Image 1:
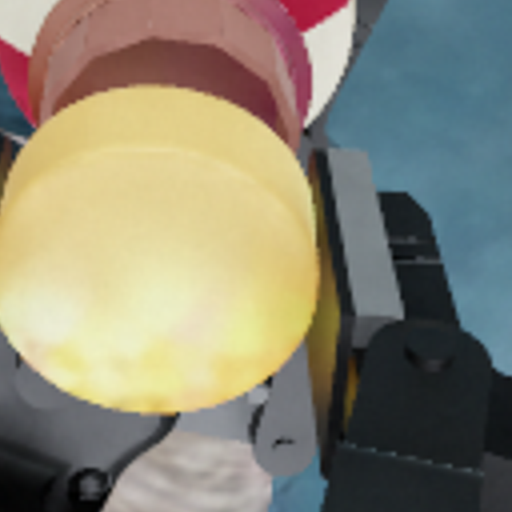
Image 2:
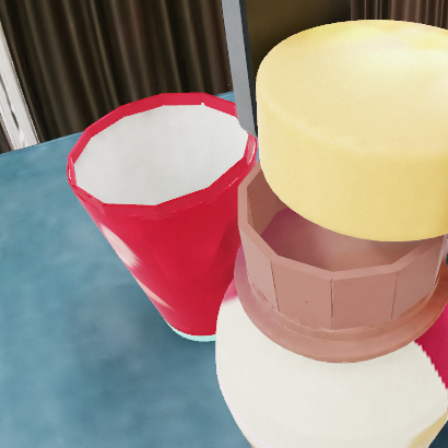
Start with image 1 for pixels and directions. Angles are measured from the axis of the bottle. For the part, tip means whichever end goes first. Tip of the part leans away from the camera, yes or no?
No

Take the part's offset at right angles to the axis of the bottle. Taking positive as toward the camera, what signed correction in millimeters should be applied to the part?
+8 mm

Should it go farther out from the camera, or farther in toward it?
Farther in toward the camera, 8 mm.

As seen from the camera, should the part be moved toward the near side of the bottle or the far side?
near
